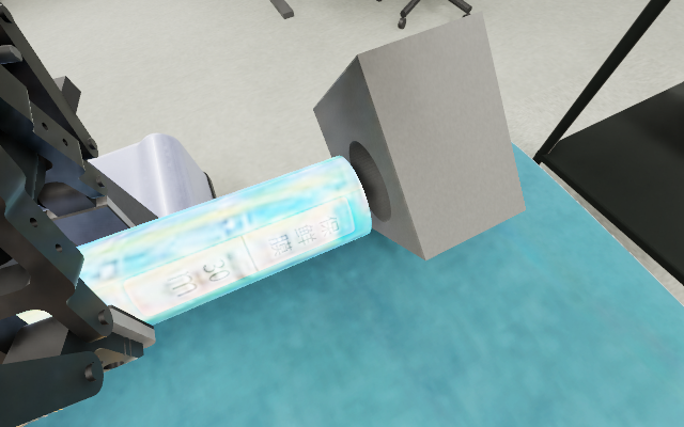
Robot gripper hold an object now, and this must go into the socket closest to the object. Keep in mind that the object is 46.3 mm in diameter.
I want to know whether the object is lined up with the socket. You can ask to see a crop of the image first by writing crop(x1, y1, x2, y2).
crop(110, 0, 510, 400)
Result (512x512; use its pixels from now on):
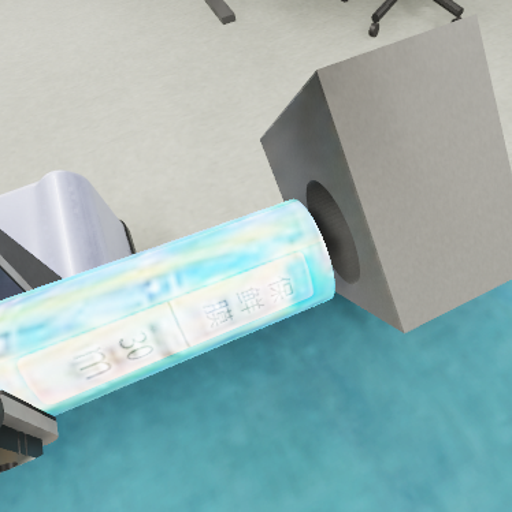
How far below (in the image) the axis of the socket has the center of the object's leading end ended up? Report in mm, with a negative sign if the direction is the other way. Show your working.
Leading end at (310, 250), socket at (330, 233)
Gap along the axis ≈ 9.9 mm
Pushed straight in, it lands at (330, 241)
Its miss has a component of 6.4 px down in the image
Scale that way ≈ 2.3 px/mm
Offset = 6.4 / 2.3 = 2.8 mm
=> 2.8
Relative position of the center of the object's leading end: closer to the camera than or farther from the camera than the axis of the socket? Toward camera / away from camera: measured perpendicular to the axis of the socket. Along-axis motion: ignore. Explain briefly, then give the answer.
Leading end at (310, 250), socket at (330, 233)
Gap along the axis ≈ 9.9 mm
Pushed straight in, it lands at (330, 241)
Its miss has a component of 3.3 px farther from the camera
Scale that way ≈ 0.66 px/mm
Offset = 3.3 / 0.66 = 5.0 mm
=> Farther
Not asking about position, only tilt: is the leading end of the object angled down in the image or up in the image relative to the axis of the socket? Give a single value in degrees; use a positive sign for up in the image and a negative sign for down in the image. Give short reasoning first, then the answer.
Leading end at (310, 250)
50 mm back along its center line: (199, 292)
If it were straight, that would be at (202, 297)
The difference has a component of 5.5 px up in the image
At about 2.44 px/mm, that's 5.5 / 2.44 = 2.3 mm
Its back end leans asin(2.3 / 50) = 3° that way, so its leading end points down in the image
=> -3
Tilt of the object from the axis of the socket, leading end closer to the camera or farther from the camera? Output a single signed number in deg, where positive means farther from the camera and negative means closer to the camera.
3
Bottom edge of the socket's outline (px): (352, 284)
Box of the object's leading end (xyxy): [288, 198, 336, 299]
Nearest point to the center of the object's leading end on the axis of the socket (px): (310, 243)
